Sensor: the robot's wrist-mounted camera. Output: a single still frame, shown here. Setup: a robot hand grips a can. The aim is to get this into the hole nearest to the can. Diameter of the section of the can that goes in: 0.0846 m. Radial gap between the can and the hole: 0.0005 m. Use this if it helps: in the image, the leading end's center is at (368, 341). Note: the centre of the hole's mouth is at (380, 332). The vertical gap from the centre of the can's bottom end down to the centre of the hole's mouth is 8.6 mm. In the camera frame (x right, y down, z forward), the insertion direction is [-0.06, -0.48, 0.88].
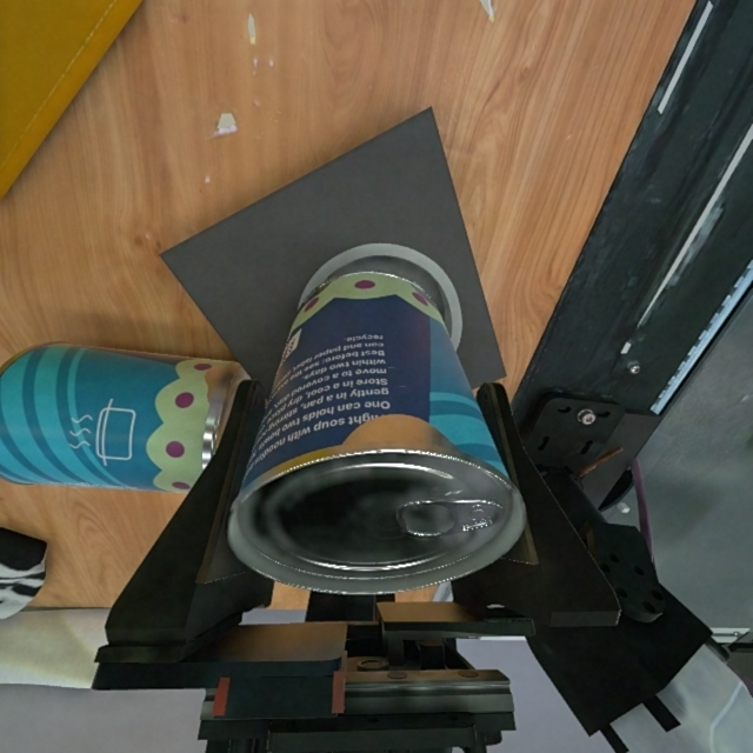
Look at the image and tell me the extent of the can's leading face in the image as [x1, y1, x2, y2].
[294, 268, 441, 395]
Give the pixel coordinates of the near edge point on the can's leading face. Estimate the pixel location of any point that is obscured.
(357, 268)
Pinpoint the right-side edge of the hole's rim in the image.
(452, 322)
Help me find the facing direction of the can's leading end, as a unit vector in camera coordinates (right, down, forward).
[-0.05, -0.63, 0.78]
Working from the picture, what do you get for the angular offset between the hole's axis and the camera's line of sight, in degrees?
21°
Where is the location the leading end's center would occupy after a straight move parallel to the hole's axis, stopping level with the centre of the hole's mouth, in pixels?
(368, 335)
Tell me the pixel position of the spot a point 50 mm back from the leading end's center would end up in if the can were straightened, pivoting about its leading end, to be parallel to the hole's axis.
(372, 385)
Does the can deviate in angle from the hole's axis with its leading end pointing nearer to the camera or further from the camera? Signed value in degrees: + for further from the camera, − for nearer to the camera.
-10
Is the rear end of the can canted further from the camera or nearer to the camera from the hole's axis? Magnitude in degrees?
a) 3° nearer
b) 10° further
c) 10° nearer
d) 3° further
b
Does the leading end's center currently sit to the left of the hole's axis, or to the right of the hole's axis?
Left
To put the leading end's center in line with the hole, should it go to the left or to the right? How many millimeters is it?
Right, 7.2 mm
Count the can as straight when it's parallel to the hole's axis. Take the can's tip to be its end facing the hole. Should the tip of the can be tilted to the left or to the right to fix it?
The tip should be tilted to the left.
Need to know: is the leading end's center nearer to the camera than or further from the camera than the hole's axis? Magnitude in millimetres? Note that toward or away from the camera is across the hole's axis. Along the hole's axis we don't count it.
Further, 0.9 mm
